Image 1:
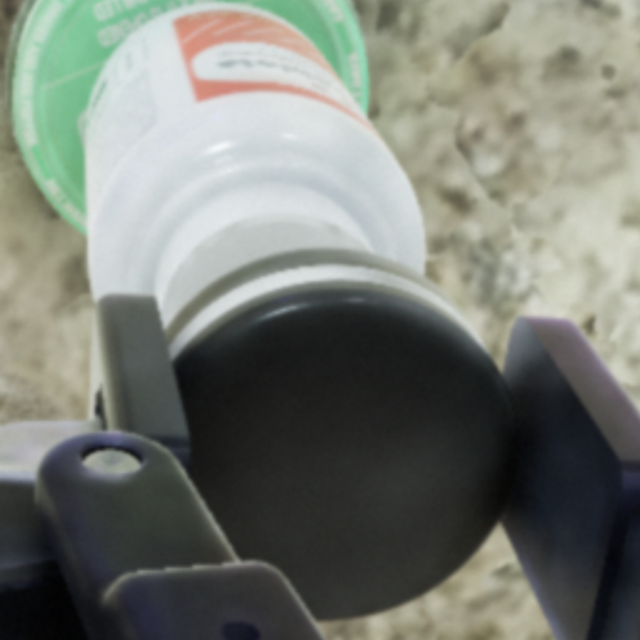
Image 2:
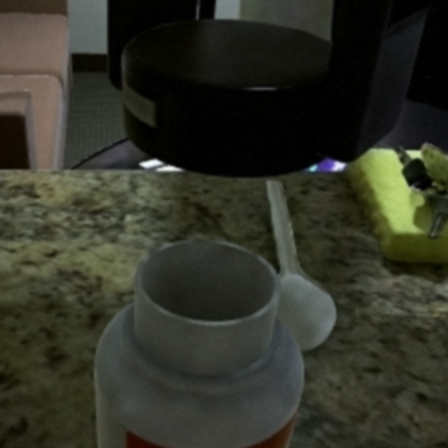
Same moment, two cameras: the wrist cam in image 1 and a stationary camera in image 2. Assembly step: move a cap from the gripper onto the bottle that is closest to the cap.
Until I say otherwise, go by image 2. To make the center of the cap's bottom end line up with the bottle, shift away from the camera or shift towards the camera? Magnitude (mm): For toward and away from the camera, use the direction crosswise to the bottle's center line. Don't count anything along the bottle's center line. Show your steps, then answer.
Image 2: leading end at (230, 128), bottle at (207, 278)
Image 1: leading end at (312, 408), bottle at (277, 324)
Let g be the gap along the axis, d the offset away from image 2's camera, and s the offset to the right in image 2
s ≈ 1.2 mm
In image 2 it looks 28.4 mm out along the axis: 0.81 g + 0.58 d = 28.4
In image 1 it looks 10.4 mm out along the axis: 0.4 g - 0.91 d - 0.11 s = 10.4
Solving: g = 33.0 mm, d = 2.9 mm
So: Towards, 2.9 mm
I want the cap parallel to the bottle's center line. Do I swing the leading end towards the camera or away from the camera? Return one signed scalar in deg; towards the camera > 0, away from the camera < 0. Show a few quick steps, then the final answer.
If it were straight, the cap would be seen about 68° from end-on
It's seen about 67° from end-on
Its rear end leans 68 - 67 = 1° towards the camera, so its leading end points away from the camera
So: 1
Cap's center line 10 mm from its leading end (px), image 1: (326, 450)
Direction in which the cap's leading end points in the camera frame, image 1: [-0.01, -0.38, 0.92]
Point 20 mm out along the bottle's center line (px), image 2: (216, 196)
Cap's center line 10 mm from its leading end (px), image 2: (235, 74)
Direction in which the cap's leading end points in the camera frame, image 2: [-0.03, 0.77, 0.64]
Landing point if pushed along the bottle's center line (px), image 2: (214, 271)
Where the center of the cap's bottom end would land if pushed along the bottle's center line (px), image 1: (276, 302)
